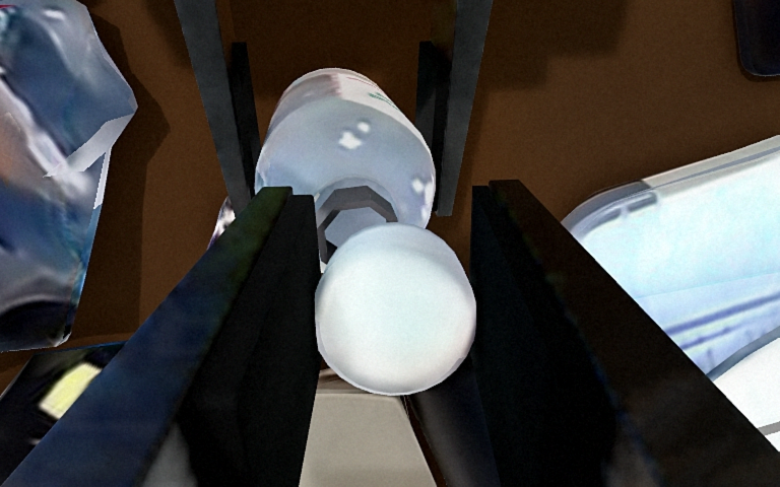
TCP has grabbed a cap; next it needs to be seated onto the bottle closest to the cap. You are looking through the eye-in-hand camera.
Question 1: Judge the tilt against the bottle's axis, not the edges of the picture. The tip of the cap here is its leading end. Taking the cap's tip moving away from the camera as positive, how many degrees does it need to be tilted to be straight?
-13°
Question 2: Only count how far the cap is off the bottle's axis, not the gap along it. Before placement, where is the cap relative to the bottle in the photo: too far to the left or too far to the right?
It's too far to the right.
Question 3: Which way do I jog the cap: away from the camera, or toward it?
away
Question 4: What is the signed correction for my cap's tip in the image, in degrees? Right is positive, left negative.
-6°
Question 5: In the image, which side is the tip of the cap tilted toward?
Right
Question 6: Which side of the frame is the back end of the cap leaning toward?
Left
